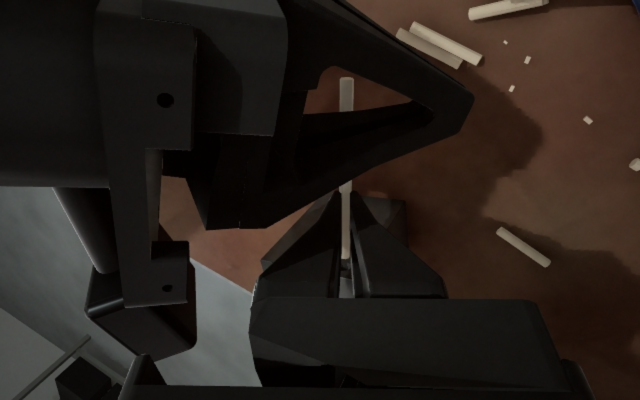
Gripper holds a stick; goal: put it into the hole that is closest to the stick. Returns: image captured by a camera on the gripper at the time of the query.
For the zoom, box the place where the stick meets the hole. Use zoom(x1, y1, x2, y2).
zoom(310, 200, 410, 300)
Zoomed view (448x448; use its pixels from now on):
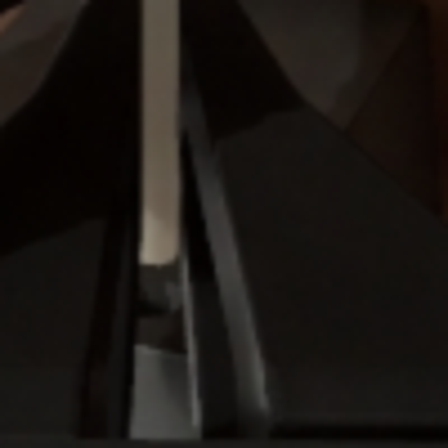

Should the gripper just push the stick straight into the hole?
No. Tilt the stick's tail end 8° left and 3° farther from the camera, pivoting on its leading end. Move the stick 1 mm left and 4 mm closer to the camera. Then slide it straight in.
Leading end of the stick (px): [154, 253]
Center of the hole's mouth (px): [152, 298]
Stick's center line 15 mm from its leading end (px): [156, 134]
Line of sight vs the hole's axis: 52°
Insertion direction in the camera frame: [0.16, 0.86, 0.48]
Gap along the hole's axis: 3 mm
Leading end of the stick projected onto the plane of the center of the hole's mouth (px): [157, 273]
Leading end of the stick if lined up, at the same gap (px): [149, 279]
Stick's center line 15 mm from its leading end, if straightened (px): [134, 131]
